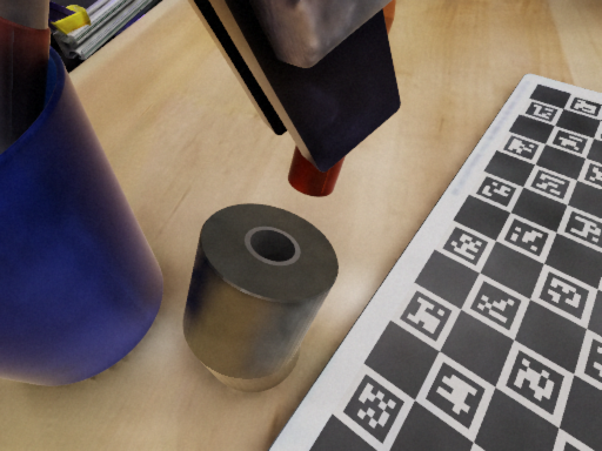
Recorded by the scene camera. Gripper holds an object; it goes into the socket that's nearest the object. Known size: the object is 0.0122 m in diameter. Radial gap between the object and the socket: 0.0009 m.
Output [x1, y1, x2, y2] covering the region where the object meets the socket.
[200, 150, 380, 330]
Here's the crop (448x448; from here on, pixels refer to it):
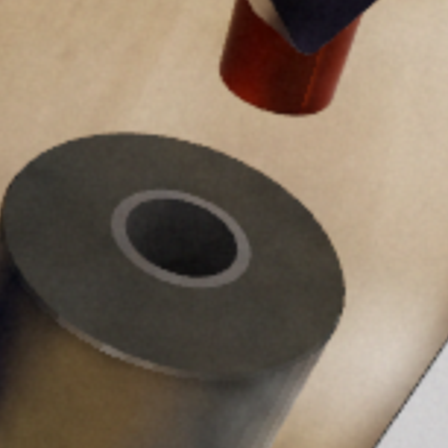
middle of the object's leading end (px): (274, 85)
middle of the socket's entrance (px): (182, 235)
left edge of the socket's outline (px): (127, 215)
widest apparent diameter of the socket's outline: 117 px
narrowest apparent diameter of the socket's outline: 73 px
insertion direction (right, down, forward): [-0.32, 0.77, 0.55]
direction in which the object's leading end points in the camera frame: [-0.24, 0.78, 0.58]
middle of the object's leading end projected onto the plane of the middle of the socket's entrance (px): (205, 259)
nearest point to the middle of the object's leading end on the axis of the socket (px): (246, 62)
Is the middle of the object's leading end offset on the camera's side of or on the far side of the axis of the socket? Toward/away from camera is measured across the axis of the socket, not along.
camera's side
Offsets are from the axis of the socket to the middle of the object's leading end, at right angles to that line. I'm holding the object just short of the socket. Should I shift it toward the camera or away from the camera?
I should shift it away from the camera.
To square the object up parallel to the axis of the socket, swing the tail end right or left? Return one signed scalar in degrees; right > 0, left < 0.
4
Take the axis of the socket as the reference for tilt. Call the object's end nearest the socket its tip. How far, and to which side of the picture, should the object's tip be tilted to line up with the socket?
4° to the left
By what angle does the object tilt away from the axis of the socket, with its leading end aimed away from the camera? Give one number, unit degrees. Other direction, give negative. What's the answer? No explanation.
2
